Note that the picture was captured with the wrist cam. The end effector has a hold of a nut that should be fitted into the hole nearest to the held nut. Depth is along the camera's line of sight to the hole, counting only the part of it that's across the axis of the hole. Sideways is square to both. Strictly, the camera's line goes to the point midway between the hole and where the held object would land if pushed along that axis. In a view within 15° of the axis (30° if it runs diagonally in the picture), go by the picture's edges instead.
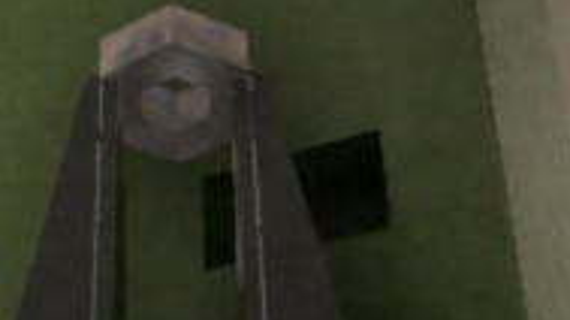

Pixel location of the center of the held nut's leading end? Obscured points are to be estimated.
(214, 127)
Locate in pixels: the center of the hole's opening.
(291, 200)
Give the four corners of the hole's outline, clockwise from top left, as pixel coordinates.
(202, 177), (379, 128), (390, 226), (204, 271)
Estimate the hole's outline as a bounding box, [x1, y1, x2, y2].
[202, 128, 390, 271]
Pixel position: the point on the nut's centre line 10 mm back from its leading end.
(140, 46)
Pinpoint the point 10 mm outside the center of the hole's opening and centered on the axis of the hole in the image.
(224, 155)
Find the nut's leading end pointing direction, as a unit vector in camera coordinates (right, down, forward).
[0.56, 0.67, 0.48]
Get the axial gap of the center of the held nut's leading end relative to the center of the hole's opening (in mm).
10 mm
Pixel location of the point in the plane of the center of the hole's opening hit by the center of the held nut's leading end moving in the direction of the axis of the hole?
(278, 172)
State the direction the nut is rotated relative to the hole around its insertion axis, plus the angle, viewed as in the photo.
counterclockwise, 10°
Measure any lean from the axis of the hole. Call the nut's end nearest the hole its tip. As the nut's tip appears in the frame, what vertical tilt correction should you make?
Tip tilted up
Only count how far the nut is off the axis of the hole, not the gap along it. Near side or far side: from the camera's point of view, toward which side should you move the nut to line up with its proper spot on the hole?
Near side
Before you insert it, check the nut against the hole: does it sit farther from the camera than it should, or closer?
Farther
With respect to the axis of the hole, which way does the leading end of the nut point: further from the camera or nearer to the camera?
Nearer
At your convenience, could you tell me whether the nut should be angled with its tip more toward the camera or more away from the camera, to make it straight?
Away
